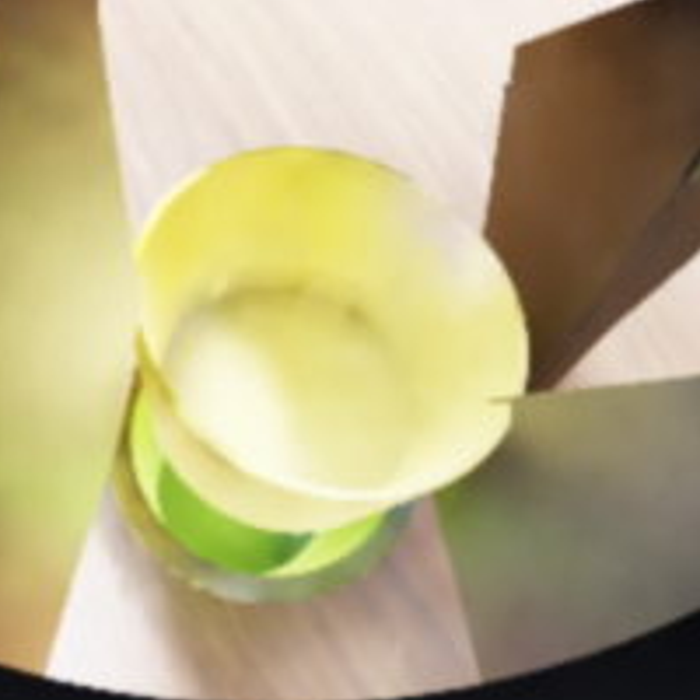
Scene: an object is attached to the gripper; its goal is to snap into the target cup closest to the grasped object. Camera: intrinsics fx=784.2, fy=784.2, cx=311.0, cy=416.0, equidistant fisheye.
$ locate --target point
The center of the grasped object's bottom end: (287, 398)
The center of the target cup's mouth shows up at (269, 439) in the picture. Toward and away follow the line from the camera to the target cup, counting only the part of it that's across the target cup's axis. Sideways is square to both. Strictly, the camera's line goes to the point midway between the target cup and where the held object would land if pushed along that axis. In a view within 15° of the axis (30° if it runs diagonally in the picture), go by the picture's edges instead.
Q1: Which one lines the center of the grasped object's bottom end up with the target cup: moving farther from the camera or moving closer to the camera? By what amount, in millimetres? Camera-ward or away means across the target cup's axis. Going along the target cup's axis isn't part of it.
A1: 0.3 mm closer
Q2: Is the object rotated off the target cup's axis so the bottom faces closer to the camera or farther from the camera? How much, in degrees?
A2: 4° closer
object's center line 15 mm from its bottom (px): (313, 350)
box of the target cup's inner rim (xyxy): [131, 317, 399, 575]
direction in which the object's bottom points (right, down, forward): [-0.26, 0.42, 0.87]
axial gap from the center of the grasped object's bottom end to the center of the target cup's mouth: 17.0 mm
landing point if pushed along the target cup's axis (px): (267, 436)
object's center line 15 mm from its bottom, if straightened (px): (309, 356)
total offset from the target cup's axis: 0.5 mm
